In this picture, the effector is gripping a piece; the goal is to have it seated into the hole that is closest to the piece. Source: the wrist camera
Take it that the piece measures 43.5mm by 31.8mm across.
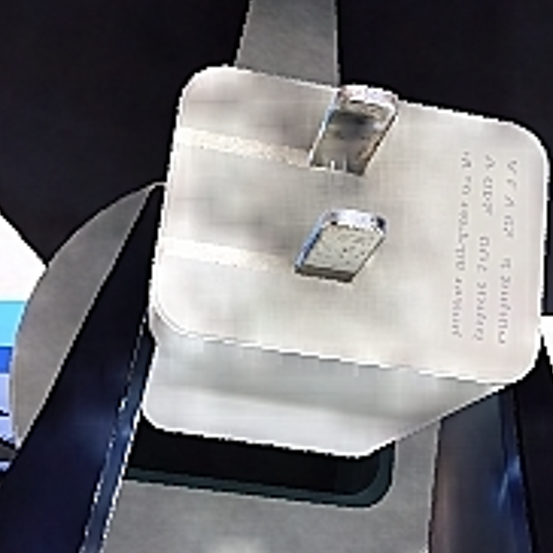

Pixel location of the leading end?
(271,356)
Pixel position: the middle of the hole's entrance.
(256,381)
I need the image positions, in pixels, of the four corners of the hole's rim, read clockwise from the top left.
(136,266), (389,308), (379,499), (106,465)
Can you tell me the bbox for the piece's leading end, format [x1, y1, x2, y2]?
[135, 252, 397, 461]
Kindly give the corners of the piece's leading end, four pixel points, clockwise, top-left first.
(162,252), (397,291), (381,461), (135,427)
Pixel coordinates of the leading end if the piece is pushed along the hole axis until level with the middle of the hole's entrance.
(263,369)
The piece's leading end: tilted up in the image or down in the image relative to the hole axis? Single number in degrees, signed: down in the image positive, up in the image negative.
-5
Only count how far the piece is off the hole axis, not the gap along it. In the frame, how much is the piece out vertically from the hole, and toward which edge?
2.4 mm, toward the top edge
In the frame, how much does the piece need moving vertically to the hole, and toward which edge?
2.4 mm, toward the bottom edge
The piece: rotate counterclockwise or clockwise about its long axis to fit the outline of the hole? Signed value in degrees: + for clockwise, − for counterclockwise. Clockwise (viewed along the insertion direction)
-1
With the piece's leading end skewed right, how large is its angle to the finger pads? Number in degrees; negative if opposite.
1
